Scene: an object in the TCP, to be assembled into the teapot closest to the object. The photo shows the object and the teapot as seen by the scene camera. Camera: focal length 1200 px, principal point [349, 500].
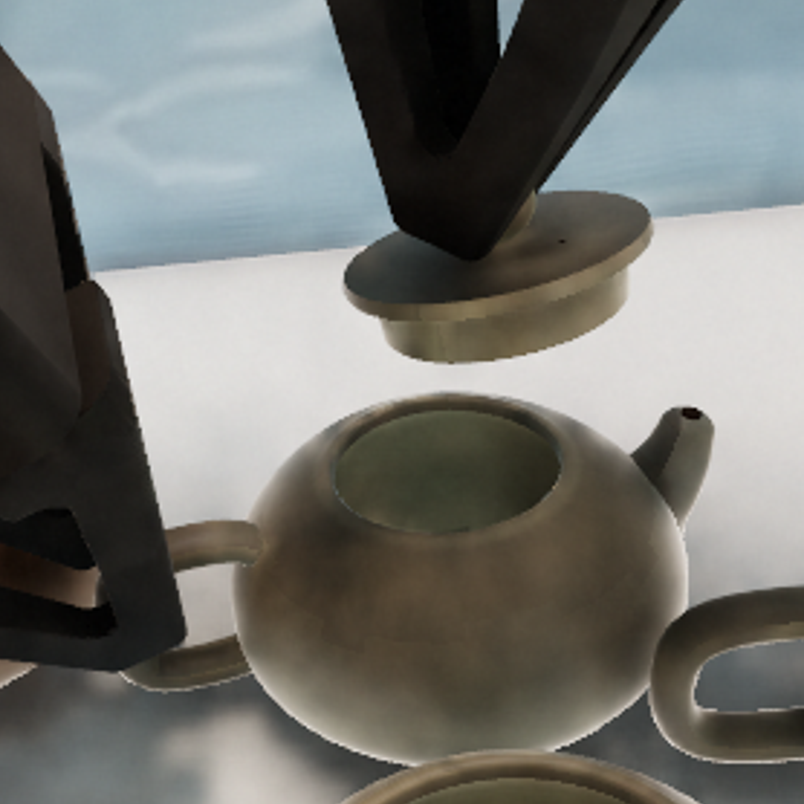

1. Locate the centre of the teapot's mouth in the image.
[444, 461]
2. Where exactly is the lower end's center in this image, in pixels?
[505, 311]
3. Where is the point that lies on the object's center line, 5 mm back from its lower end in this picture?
[499, 279]
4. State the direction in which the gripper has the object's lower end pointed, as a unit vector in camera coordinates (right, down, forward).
[0.23, 0.85, 0.46]
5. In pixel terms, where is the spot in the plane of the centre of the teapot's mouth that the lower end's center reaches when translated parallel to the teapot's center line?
[512, 497]
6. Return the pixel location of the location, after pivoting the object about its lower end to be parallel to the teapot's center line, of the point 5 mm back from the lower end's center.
[503, 280]
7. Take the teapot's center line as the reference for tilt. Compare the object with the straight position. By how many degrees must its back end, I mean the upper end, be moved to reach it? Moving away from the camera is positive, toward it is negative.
-7°
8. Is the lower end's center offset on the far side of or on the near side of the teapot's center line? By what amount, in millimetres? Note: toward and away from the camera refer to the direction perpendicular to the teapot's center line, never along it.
12 mm to the near side
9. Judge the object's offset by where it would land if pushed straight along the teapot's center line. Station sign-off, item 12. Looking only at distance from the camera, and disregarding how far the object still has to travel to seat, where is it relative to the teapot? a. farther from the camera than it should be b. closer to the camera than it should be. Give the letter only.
b
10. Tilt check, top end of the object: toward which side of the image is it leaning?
Left
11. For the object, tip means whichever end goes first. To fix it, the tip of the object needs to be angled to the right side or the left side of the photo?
It needs to be angled to the left side.
